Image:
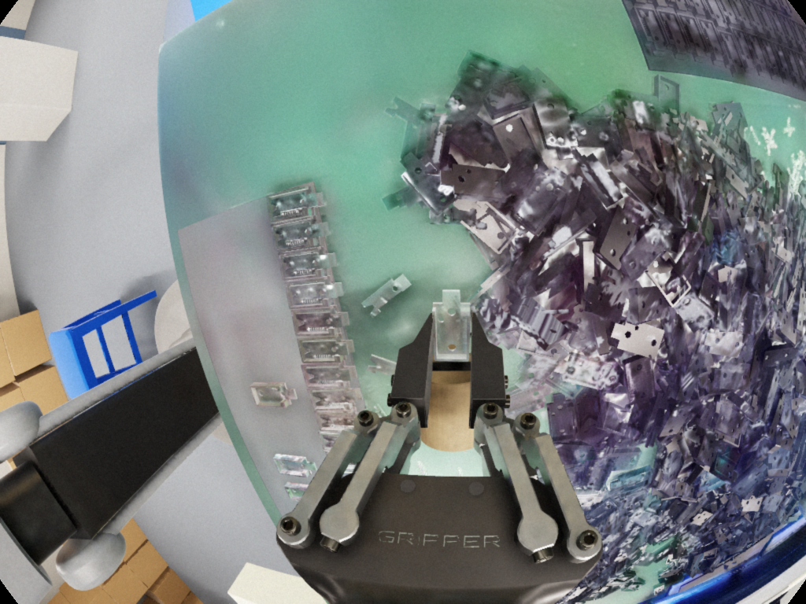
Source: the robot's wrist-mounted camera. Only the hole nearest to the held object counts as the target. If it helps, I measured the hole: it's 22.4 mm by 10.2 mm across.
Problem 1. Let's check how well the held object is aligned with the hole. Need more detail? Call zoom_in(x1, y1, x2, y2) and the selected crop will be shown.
zoom_in(380, 270, 500, 390)
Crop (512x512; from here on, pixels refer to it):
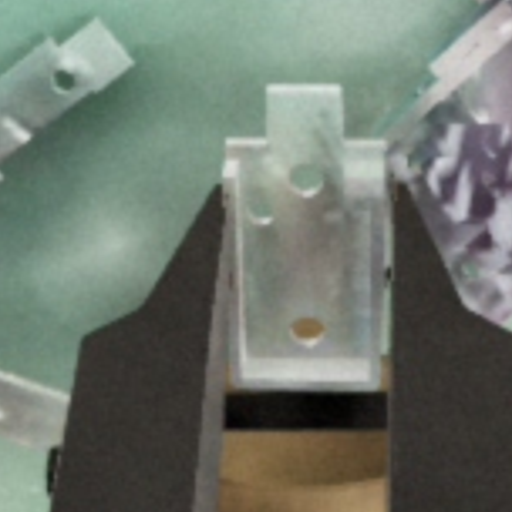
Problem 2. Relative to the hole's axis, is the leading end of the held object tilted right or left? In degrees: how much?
1.2 degrees left
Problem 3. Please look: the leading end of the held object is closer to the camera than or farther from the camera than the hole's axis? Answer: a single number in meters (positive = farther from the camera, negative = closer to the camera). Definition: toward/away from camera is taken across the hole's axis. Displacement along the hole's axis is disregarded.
0.0007
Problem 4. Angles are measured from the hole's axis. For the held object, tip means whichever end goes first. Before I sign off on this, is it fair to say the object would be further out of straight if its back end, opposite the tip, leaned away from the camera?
No
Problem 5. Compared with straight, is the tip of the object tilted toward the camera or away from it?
The tip is tilted 10.3° away from the camera.
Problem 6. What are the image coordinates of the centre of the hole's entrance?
(309, 410)
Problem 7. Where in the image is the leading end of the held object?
(306, 375)
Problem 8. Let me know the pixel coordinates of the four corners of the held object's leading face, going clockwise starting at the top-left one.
(234, 360), (381, 362), (381, 391), (229, 388)
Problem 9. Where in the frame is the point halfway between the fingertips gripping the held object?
(305, 193)
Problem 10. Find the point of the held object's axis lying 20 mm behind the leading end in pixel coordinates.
(305, 235)
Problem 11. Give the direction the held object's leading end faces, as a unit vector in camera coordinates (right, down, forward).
[0.08, 0.91, 0.41]
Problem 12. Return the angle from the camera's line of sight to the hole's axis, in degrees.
65.0
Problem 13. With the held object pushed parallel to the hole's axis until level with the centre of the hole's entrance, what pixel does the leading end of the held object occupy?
(307, 408)
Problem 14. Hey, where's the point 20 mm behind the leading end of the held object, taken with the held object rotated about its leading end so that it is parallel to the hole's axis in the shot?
(301, 223)
